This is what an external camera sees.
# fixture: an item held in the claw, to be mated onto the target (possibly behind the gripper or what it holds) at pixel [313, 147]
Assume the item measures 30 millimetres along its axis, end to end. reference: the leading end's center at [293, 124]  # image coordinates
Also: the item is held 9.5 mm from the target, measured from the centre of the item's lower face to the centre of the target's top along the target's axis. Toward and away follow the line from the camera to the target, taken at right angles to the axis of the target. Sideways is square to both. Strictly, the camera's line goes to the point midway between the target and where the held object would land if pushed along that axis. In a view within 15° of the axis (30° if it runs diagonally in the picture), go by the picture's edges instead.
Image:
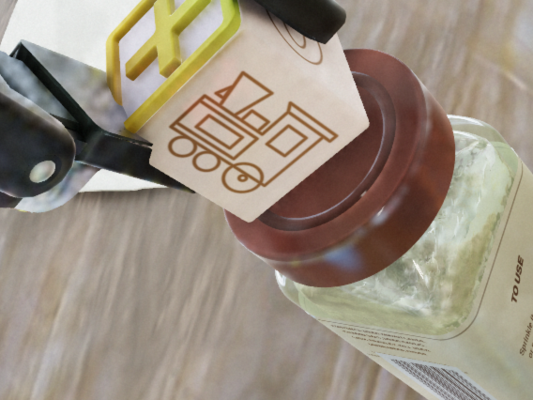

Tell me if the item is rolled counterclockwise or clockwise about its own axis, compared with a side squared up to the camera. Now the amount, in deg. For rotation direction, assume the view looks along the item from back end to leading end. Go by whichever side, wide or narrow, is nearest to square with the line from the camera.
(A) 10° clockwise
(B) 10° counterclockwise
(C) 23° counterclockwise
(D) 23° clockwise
D

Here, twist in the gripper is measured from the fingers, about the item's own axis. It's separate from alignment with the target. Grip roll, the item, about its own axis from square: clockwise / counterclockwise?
clockwise

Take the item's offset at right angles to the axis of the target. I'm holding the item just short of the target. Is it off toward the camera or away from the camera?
It's off toward the camera.

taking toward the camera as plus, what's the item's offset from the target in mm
+2.6 mm

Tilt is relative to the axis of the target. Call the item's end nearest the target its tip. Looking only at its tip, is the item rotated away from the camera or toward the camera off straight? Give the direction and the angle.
Toward the camera, 7°

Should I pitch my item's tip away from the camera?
Yes.

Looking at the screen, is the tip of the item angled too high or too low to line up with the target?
Too high
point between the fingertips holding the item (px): [237, 69]
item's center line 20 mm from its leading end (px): [210, 63]
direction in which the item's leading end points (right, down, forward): [0.68, 0.41, 0.61]
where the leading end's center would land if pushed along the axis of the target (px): [323, 151]
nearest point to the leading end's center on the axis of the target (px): [284, 120]
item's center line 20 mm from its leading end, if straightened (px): [224, 58]
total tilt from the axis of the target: 10°
